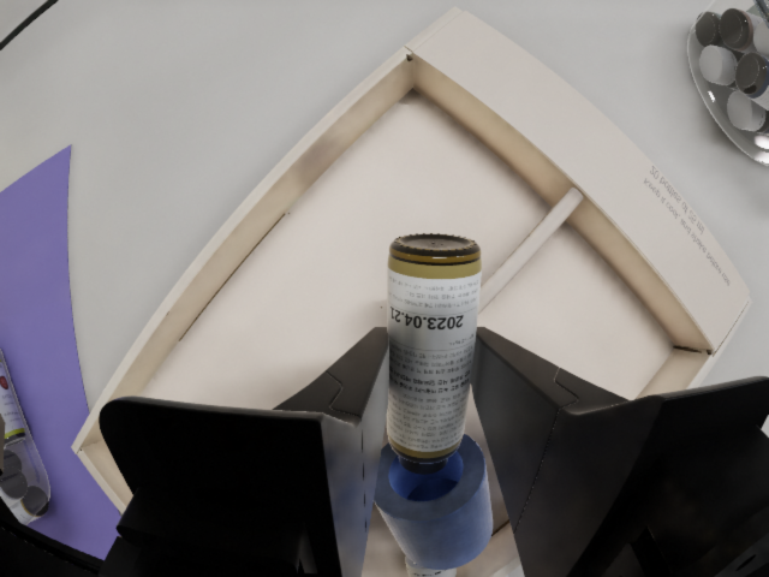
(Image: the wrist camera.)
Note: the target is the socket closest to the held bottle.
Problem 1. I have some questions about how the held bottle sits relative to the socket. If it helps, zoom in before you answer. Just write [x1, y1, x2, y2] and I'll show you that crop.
[60, 157, 480, 577]
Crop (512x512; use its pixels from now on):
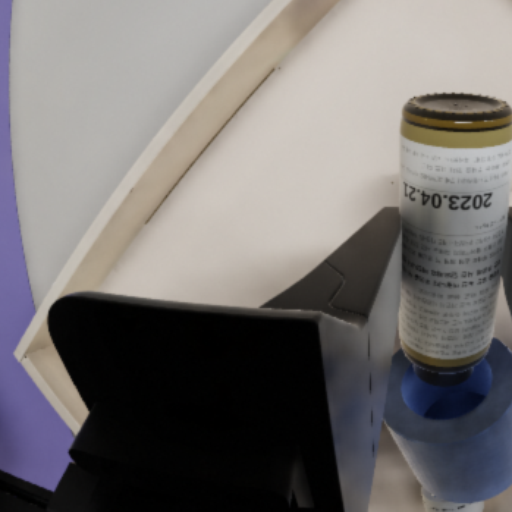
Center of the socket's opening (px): [446, 381]
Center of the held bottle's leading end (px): [443, 365]
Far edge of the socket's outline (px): [435, 348]
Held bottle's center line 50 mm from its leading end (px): [454, 193]
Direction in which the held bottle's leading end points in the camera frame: [0.00, 0.95, 0.32]
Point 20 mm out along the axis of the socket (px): [430, 334]
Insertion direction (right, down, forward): [0.25, 0.86, 0.45]
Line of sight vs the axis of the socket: 36 deg
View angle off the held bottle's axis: 47 deg
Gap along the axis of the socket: 3.6 mm
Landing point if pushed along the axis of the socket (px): [445, 373]
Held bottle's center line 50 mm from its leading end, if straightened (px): [395, 216]

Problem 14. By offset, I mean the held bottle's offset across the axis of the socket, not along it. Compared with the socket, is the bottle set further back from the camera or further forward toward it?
Further back

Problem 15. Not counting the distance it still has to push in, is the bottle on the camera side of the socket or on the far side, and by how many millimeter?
On the far side, 2.6 mm.

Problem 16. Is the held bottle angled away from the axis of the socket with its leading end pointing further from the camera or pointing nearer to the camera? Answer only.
Nearer

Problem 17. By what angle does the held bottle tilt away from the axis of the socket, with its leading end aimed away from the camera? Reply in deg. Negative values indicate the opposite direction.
-6

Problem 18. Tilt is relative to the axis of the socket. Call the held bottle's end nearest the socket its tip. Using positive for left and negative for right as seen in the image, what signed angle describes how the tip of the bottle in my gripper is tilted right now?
16°

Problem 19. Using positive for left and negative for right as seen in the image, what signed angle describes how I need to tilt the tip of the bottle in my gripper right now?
-16°
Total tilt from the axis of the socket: 17 deg
